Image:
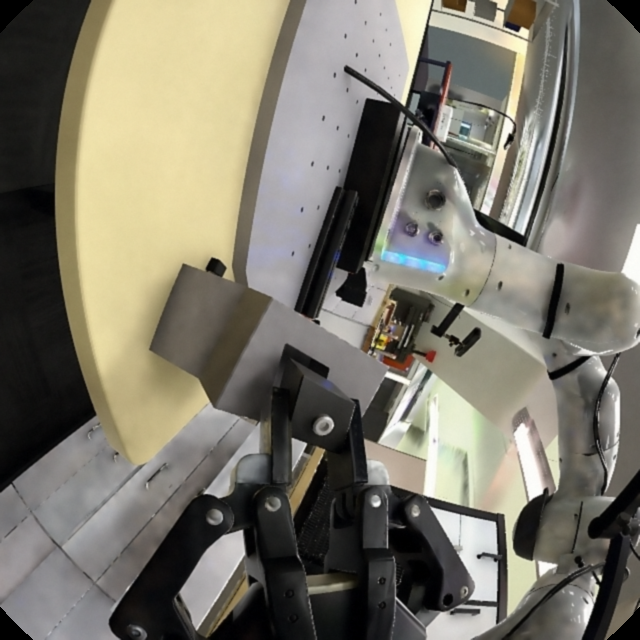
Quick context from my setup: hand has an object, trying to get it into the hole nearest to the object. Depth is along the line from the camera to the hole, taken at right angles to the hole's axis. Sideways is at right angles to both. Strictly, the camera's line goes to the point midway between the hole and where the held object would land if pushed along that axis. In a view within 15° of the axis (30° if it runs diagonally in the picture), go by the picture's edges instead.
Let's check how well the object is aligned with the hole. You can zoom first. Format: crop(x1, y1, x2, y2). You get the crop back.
crop(230, 300, 390, 460)
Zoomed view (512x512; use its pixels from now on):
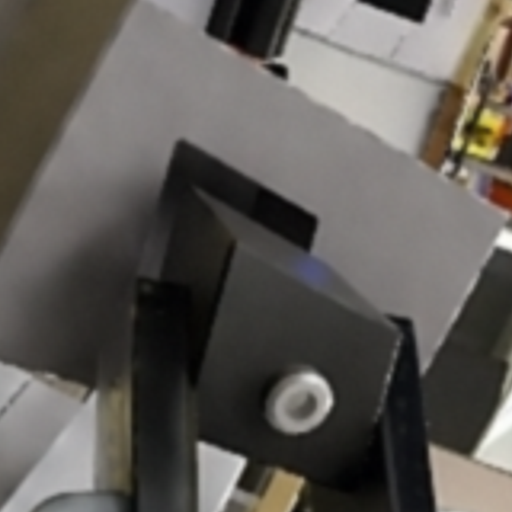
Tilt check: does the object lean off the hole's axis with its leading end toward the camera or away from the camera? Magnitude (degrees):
Away, 16°
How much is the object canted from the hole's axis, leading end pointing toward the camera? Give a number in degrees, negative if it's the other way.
-16
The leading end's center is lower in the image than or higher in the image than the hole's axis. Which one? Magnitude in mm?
Lower, 2 mm
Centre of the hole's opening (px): [228, 273]
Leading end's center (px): [242, 303]
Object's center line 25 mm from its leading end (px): [300, 381]
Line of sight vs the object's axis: 27°
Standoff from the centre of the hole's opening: 6 mm
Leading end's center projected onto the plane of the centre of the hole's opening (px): [219, 284]
